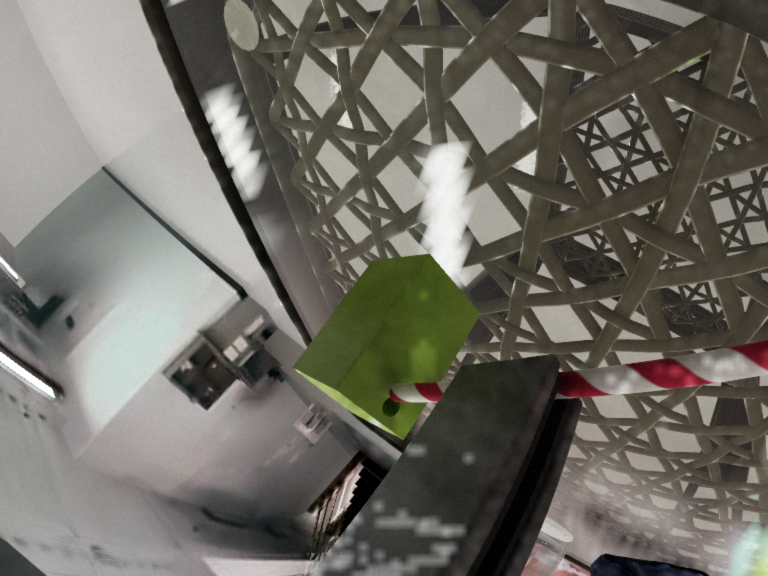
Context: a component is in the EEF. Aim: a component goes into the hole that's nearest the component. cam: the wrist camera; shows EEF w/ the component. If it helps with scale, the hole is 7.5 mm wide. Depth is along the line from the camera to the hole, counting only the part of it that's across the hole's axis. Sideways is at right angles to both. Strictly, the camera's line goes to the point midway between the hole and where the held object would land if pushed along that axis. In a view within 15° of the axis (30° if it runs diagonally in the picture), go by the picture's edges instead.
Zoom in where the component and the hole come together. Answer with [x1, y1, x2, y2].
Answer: [360, 350, 460, 450]
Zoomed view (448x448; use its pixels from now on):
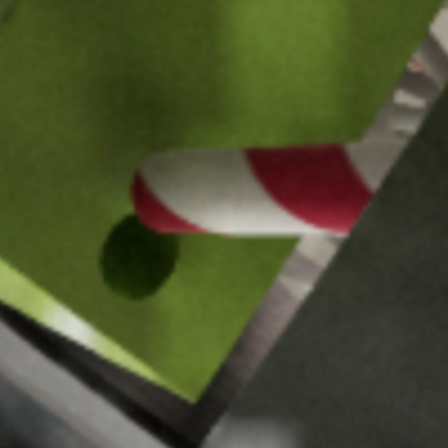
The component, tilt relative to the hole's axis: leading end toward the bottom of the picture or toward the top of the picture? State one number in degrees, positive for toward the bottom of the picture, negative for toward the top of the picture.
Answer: 13
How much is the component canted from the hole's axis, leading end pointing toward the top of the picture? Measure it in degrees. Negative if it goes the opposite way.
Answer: -13
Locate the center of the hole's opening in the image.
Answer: (139, 255)
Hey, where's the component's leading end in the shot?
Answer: (164, 191)
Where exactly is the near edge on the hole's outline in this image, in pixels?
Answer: (104, 241)
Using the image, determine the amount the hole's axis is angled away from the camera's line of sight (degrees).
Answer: 38
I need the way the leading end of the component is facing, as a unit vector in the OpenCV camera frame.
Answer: [-0.59, 0.21, 0.78]
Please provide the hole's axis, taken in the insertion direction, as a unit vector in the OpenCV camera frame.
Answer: [-0.54, 0.00, 0.84]
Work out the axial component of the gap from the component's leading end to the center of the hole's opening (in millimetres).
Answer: 2
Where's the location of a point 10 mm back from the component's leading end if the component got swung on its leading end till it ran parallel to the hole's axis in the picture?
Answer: (240, 219)
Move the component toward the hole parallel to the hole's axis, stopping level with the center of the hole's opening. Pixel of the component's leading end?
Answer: (152, 187)
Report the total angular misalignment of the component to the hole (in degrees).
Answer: 13
